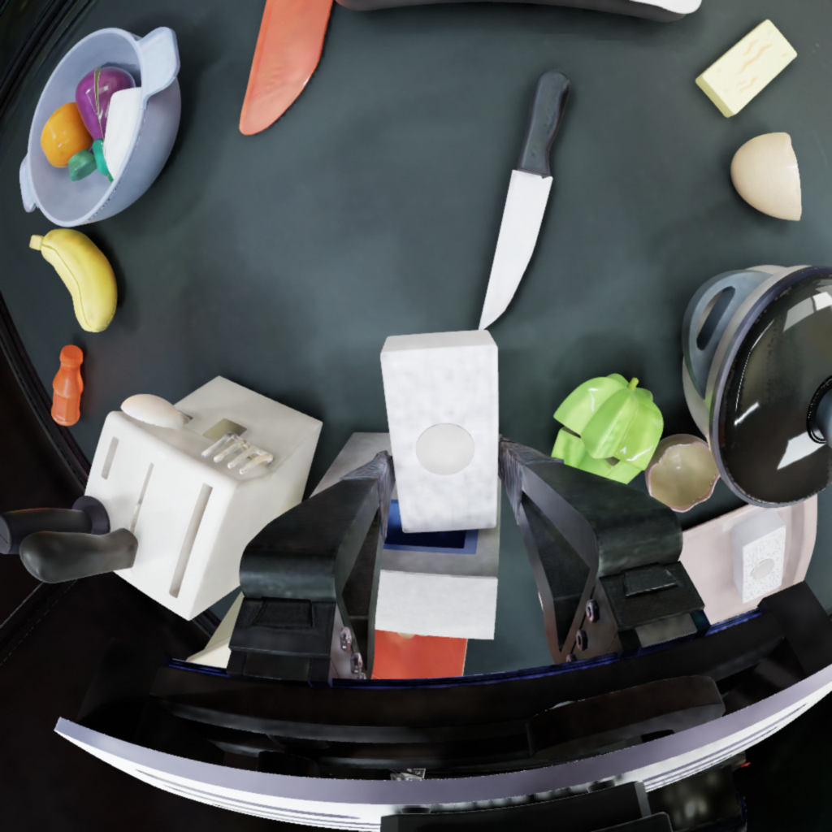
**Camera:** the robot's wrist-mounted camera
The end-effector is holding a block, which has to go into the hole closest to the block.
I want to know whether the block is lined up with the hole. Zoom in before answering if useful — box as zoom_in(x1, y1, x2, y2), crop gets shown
zoom_in(290, 290, 610, 610)
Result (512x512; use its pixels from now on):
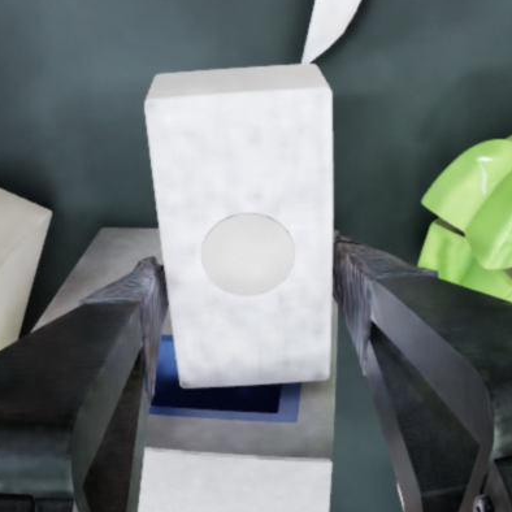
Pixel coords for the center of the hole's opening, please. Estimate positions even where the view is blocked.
(199, 374)
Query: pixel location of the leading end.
(253, 359)
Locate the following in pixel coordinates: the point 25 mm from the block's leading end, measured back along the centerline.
(249, 275)
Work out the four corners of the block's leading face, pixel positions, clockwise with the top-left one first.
(184, 339), (320, 331), (330, 380), (180, 389)
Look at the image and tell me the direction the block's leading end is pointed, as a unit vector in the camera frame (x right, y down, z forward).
[0.08, 0.90, 0.42]
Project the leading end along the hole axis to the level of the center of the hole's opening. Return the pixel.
(254, 366)
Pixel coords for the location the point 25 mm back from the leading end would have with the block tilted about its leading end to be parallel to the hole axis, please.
(248, 275)
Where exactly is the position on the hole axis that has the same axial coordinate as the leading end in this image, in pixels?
(198, 367)
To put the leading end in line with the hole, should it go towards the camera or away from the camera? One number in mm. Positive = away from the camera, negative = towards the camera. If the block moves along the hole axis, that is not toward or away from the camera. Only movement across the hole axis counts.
-1.2
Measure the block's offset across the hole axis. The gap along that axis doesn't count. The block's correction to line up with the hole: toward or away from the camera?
Toward
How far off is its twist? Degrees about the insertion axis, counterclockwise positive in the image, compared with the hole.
+9.0
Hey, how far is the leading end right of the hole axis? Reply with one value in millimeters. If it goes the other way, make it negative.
13.9
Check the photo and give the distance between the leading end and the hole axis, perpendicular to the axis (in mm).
13.9 mm
